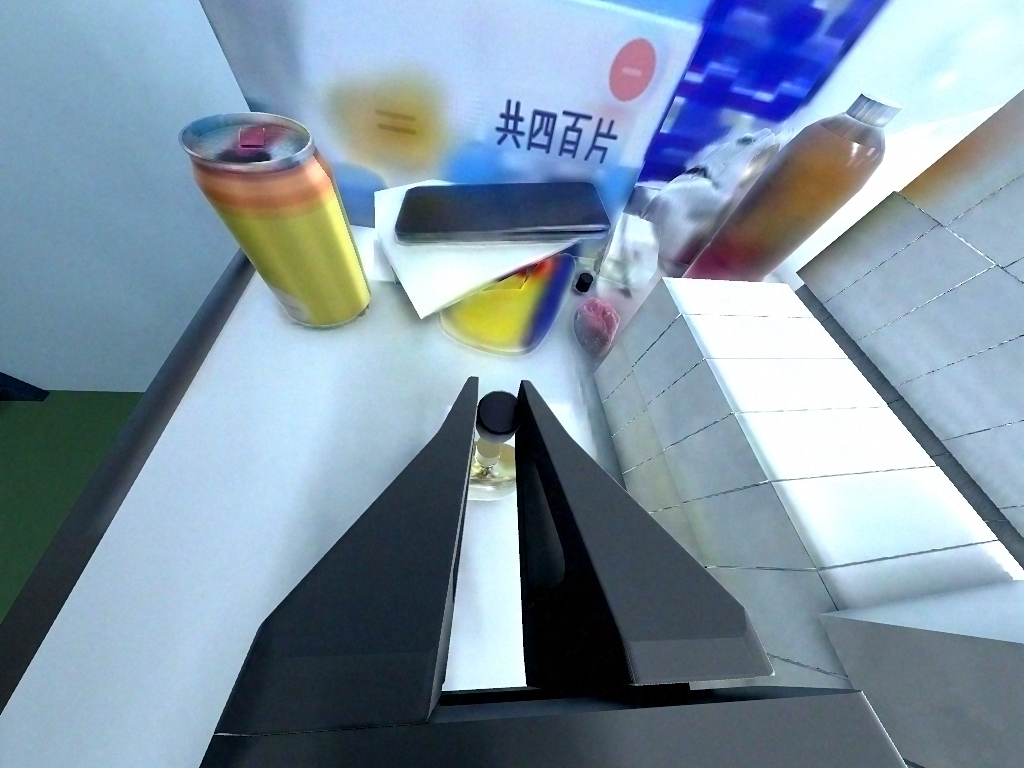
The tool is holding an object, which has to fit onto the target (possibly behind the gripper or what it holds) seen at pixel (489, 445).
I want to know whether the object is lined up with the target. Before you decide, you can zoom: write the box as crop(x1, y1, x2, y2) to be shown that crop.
crop(450, 380, 550, 480)
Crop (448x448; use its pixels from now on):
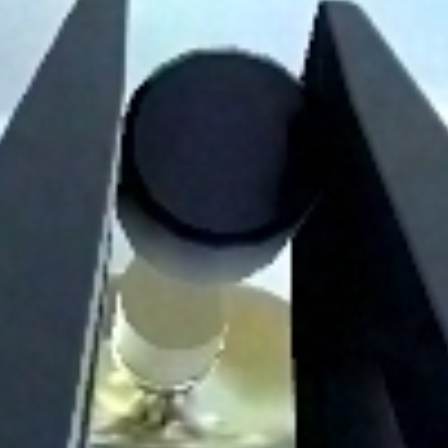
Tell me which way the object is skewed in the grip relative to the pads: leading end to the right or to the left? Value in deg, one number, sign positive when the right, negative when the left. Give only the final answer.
0
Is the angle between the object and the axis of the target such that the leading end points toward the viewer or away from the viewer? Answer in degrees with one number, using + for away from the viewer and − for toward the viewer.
8
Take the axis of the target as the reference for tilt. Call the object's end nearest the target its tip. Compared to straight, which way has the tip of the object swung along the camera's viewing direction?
Away from the camera
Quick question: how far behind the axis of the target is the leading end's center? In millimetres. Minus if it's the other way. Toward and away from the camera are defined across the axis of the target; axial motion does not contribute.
-1.8
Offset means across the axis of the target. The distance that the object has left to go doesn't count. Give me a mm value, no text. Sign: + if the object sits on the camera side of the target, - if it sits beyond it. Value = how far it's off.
1.8
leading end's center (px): (208, 192)
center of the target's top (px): (178, 293)
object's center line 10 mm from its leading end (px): (221, 156)
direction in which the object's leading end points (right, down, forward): [-0.14, 0.38, 0.91]
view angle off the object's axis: 16°
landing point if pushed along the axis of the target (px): (177, 311)
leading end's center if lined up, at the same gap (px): (208, 170)
